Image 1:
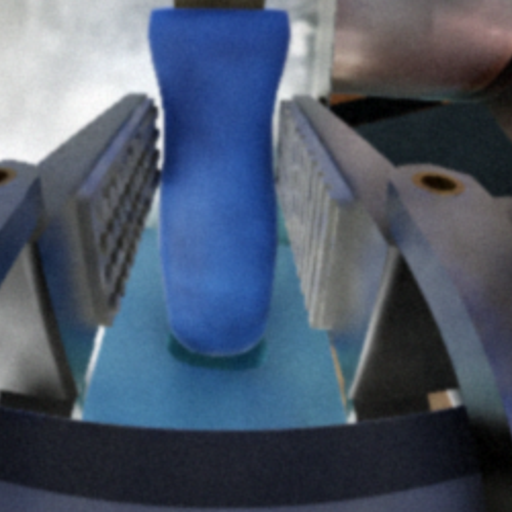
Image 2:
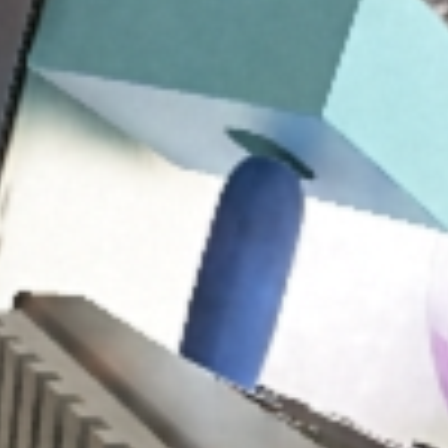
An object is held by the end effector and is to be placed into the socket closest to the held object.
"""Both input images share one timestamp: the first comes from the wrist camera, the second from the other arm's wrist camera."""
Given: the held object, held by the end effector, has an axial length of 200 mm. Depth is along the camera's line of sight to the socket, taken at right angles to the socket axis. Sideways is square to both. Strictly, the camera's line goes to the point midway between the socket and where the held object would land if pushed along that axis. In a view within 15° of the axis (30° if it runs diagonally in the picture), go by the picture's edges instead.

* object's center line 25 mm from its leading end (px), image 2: (252, 245)
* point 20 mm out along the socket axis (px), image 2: (248, 219)
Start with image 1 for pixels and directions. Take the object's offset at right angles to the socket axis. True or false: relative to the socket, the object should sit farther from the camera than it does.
True
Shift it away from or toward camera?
Away
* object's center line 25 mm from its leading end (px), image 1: (218, 293)
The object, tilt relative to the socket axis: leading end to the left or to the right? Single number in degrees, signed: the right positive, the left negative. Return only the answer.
8
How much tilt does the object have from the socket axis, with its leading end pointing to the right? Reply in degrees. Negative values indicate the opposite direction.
8
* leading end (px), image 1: (218, 346)
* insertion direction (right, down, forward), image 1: [-0.16, 0.89, 0.42]
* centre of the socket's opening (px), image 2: (271, 154)
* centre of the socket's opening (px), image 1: (217, 345)
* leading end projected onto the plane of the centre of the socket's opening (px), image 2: (276, 155)
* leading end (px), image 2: (274, 160)
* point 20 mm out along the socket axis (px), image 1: (226, 305)
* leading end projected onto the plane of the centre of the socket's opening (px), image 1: (218, 349)
